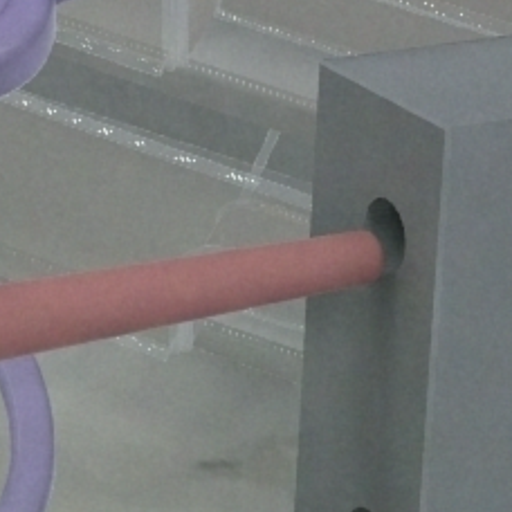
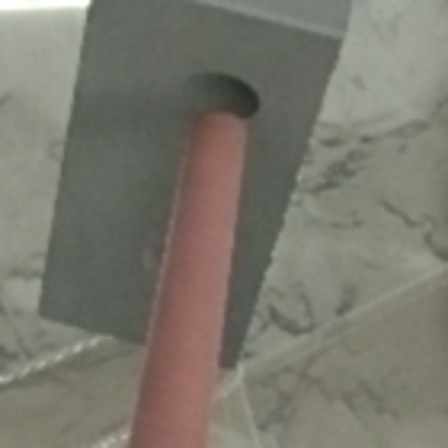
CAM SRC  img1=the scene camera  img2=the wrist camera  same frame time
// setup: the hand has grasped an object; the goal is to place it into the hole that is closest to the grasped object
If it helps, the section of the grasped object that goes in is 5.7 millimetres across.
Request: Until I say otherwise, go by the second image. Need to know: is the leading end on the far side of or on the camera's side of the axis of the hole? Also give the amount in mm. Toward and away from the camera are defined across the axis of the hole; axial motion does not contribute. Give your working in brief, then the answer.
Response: The second image: leading end at [219, 120], hole at [221, 96]
The first image: leading end at [373, 255], hole at [384, 235]
Let g be the gap along the axis, d the offset away from the second image's camera, and s the offset to the right in the second image
s ≈ 0.3 mm
In the second image it looks 2.0 mm out along the axis: 0.84 g + 0.55 d = 2.0
In the first image it looks 1.5 mm across the axis (down is positive): 0.93 d + 0.37 s = 1.5
Solving: g = 1.4 mm, d = 1.5 mm
Answer: 1.5 mm to the far side
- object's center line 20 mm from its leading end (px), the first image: [180, 289]
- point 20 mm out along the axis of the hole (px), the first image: [185, 266]
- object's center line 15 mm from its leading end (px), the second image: [193, 284]
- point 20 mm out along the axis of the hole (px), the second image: [170, 314]
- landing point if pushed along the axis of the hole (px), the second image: [222, 107]
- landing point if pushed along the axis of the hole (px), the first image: [385, 253]
